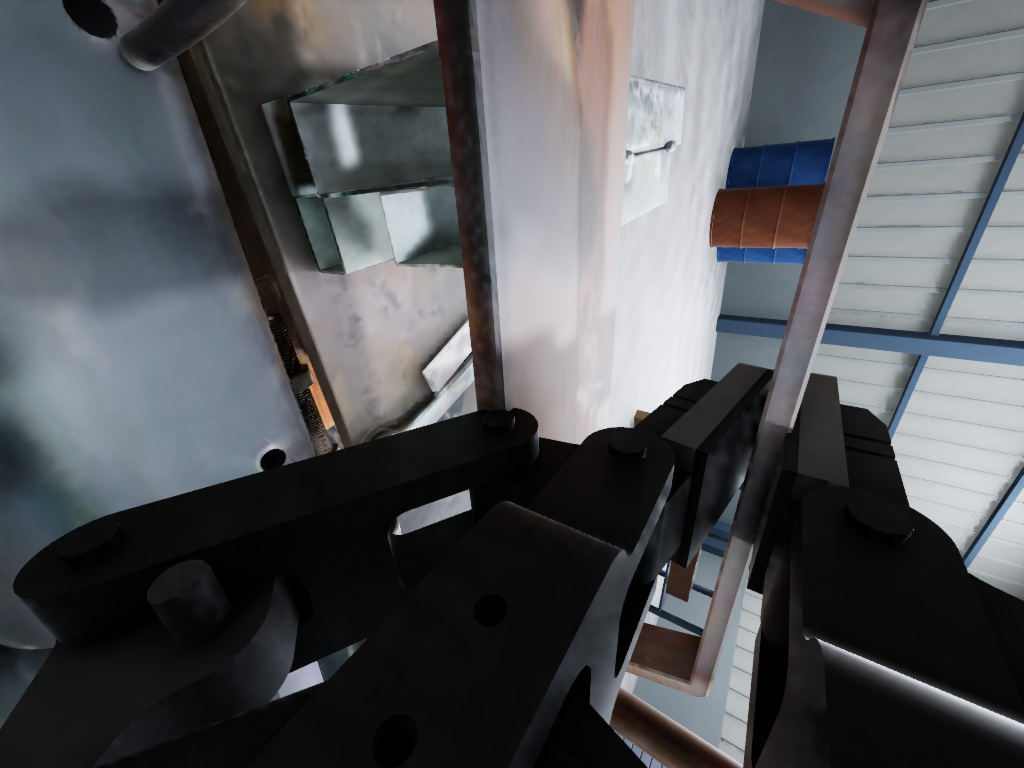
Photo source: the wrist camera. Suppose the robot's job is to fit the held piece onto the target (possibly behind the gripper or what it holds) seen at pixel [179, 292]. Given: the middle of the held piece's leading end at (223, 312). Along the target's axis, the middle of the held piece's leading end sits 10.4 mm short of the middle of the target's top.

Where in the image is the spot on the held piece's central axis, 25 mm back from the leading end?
(249, 318)
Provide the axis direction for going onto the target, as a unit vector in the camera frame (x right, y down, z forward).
[-0.83, -0.19, 0.52]
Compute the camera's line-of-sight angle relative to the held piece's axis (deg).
22
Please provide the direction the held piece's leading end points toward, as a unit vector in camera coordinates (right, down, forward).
[-0.82, -0.21, 0.53]
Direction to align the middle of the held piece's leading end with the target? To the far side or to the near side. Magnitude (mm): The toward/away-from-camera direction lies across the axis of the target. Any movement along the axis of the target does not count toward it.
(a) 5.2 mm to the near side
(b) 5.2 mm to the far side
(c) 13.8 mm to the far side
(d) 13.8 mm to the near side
d
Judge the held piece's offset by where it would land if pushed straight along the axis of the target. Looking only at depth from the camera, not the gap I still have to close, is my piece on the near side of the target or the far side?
It's on the far side.
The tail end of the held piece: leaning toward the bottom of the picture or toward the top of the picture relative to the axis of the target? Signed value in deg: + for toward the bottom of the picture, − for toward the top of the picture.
1
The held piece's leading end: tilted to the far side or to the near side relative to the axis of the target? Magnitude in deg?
1° to the far side
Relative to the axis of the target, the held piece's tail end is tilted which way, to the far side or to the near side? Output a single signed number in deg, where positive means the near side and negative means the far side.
1
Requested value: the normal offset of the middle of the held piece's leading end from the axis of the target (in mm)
14.7
